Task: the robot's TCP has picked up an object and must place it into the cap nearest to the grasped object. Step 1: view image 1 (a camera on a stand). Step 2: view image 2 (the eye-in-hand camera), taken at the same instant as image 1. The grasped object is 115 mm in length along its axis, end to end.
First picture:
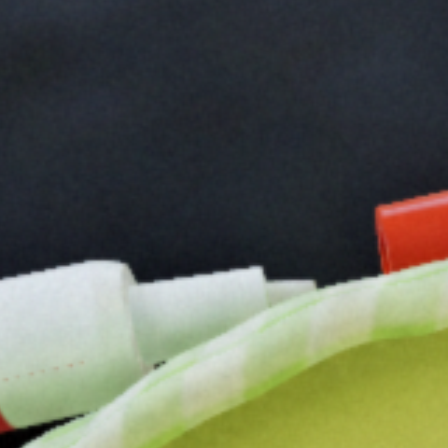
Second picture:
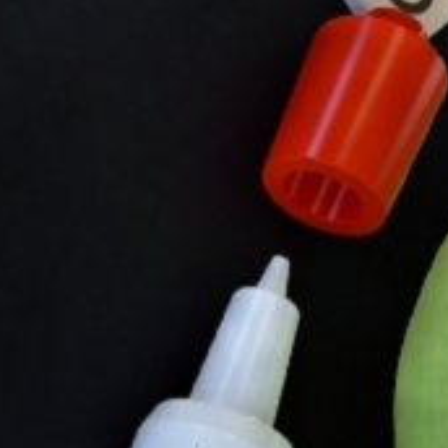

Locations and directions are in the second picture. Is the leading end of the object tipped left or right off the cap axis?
left
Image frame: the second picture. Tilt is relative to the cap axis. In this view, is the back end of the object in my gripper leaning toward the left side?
No
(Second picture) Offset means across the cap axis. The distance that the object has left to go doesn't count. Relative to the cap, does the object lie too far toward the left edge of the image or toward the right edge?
It lies too far toward the left edge.
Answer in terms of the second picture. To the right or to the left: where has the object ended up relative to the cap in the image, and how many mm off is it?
To the left, 1.6 mm
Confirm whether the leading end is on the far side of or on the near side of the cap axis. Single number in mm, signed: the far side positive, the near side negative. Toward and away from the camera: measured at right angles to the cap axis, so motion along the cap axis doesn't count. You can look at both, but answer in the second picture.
1.7
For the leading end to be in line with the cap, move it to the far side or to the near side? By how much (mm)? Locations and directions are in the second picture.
1.7 mm to the near side
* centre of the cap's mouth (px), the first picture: (387, 271)
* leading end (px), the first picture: (316, 287)
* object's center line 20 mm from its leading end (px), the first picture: (156, 322)
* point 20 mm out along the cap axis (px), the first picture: (226, 298)
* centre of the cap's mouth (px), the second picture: (322, 197)
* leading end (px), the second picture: (281, 259)
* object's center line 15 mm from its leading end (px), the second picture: (244, 372)
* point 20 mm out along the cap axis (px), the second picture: (262, 338)
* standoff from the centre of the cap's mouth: 9.0 mm
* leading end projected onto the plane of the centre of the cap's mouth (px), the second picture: (308, 198)
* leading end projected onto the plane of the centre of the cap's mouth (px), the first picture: (386, 275)
